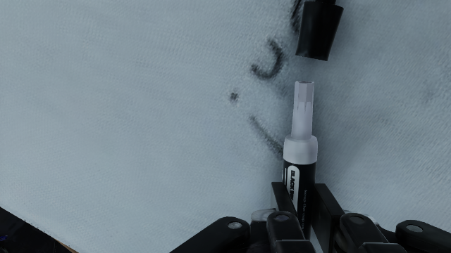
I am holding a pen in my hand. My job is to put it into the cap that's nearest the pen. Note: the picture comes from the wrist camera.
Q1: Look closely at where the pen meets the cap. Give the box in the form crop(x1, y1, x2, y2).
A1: crop(240, 30, 370, 160)
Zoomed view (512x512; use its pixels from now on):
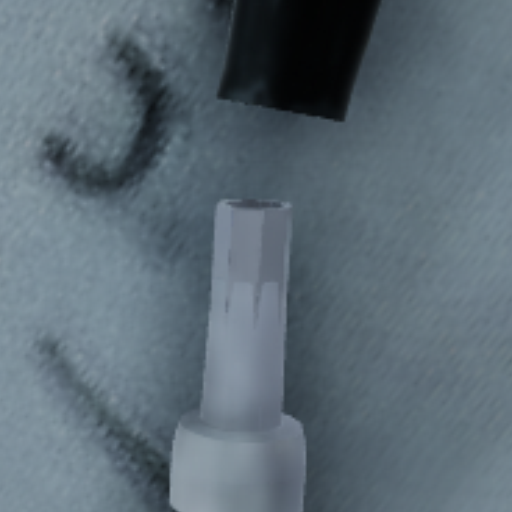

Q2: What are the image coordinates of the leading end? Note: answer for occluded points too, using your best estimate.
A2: (254, 204)

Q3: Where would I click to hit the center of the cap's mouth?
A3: (279, 110)

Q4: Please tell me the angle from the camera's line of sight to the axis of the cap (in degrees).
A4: 89.9°

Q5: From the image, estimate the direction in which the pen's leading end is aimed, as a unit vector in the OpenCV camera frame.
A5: [-0.01, -0.96, -0.28]

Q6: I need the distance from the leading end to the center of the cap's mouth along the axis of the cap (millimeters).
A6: 11 mm

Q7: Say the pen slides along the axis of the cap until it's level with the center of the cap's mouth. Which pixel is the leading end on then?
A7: (278, 109)

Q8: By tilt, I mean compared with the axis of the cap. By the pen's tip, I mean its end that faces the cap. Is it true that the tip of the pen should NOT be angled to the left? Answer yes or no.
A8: yes

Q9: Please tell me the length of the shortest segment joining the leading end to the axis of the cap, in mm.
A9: 4 mm
